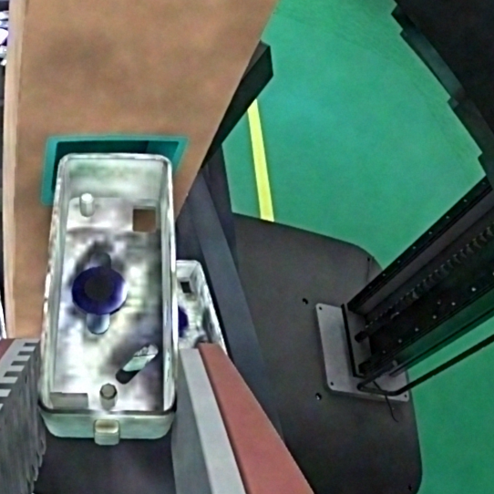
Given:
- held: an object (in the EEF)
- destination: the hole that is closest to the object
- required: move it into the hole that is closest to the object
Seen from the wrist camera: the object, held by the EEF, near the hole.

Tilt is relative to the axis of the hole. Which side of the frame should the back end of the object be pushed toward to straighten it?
Right

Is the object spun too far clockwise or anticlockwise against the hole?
anticlockwise
